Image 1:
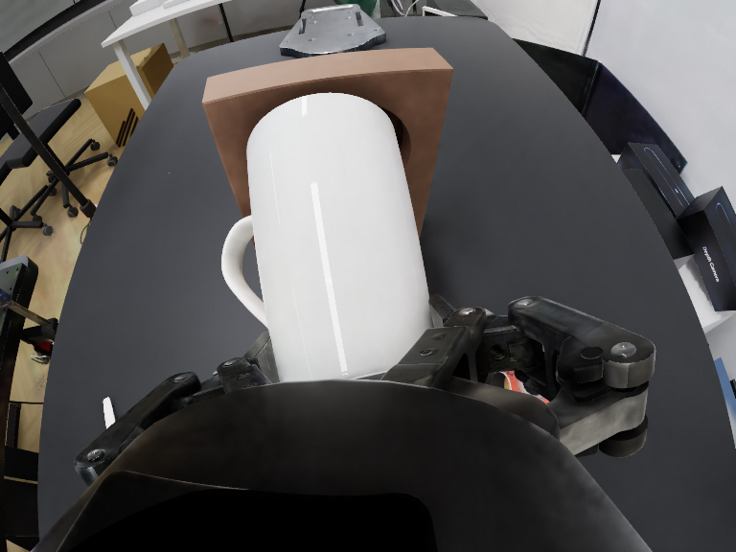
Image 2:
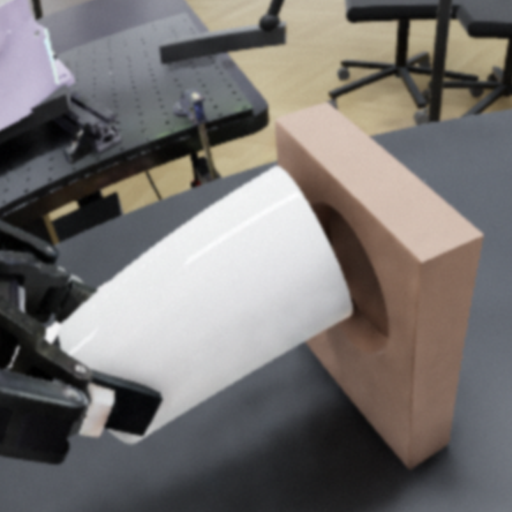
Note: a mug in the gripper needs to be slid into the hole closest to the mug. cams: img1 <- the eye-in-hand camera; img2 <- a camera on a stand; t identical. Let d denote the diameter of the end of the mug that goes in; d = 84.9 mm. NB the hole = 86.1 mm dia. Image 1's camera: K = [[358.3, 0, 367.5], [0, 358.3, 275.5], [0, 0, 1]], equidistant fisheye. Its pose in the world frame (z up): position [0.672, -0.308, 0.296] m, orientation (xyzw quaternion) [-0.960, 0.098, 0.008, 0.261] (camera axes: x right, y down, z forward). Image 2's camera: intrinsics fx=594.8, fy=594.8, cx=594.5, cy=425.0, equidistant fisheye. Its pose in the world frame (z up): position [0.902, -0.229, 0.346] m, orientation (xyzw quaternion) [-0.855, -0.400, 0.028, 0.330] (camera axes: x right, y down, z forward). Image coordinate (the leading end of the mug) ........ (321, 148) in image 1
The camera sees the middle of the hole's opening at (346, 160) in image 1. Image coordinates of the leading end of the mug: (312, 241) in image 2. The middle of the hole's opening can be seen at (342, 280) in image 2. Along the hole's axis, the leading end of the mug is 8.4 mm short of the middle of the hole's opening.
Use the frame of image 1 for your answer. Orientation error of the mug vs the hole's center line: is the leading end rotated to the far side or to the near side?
near side
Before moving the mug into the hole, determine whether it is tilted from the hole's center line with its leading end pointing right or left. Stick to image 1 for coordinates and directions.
right
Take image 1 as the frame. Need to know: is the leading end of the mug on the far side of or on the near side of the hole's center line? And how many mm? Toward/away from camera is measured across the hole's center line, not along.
near side, 22.2 mm
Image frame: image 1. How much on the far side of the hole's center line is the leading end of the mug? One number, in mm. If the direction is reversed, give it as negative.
-22.2
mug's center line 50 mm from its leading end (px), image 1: (333, 223)
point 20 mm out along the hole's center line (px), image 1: (353, 181)
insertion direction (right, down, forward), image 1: [-0.25, -0.83, 0.50]
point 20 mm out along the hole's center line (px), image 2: (309, 297)
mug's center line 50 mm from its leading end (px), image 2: (225, 293)
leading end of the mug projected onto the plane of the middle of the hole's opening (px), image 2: (326, 235)
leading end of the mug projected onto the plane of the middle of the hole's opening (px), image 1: (319, 140)
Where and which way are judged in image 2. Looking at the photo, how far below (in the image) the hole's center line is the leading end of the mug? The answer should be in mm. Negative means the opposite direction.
-24.9
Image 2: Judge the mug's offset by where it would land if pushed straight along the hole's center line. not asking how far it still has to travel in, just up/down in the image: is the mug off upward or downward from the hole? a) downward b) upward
b
